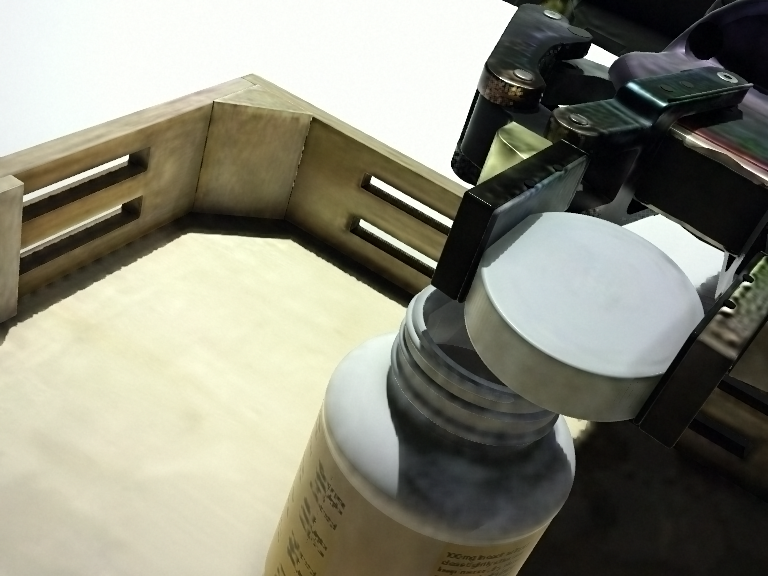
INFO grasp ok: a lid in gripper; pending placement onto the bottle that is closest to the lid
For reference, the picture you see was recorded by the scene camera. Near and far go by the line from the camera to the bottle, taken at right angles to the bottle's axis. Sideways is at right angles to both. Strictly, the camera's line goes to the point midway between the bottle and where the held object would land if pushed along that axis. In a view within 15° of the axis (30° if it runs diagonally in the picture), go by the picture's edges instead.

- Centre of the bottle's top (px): [497, 333]
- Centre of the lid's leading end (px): [571, 331]
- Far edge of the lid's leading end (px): [600, 268]
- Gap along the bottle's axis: 11.5 mm
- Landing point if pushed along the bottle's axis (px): [546, 376]
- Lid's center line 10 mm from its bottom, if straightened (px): [595, 288]
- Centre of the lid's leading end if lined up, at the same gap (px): [519, 288]
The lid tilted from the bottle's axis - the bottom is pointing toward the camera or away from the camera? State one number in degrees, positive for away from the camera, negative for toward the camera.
11.1
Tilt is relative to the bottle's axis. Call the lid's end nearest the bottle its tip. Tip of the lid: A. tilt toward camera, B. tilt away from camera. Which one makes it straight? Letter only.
A
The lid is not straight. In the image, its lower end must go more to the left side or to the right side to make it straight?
left
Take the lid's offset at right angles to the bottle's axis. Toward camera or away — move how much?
5.2 mm away from the camera.
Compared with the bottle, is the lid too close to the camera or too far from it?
Too close
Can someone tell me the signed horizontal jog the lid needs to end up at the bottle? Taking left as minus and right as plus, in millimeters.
-12.0 mm
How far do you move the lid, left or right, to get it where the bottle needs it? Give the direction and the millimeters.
12.0 mm left
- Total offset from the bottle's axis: 13.1 mm
